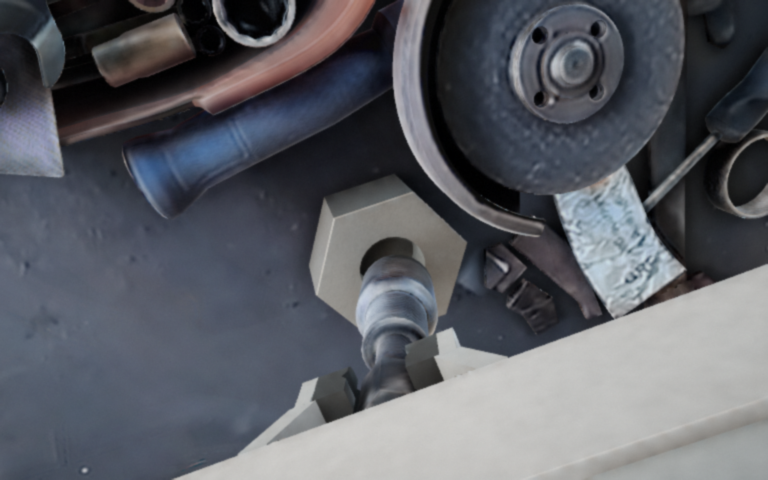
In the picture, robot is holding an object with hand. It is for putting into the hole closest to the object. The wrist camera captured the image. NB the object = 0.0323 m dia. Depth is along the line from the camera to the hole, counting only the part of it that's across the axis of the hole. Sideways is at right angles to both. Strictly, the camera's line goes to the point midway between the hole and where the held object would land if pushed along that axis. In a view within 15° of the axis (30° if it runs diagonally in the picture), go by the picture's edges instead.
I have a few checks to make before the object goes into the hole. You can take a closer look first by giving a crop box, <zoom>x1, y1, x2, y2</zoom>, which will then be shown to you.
<zoom>290, 140, 630, 480</zoom>
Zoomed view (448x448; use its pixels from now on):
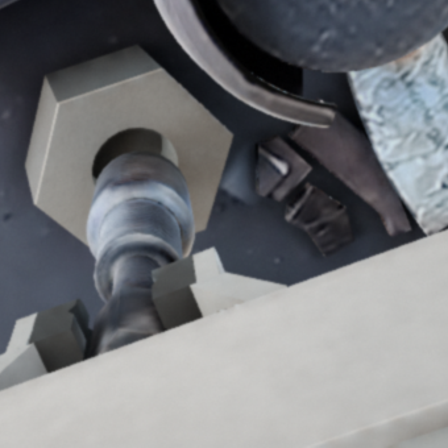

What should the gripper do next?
Swing the object's back end 9° to the right and 11° away from the viewer, pivoting on its leading end. Shift the object 3 mm to the right and 2 mm away from the viewer. Then push it straight in.
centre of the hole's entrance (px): (135, 169)
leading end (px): (141, 195)
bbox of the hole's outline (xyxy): [91, 127, 178, 210]
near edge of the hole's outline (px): (114, 134)
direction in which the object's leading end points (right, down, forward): [0.03, -0.24, 0.97]
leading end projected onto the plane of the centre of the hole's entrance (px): (126, 170)
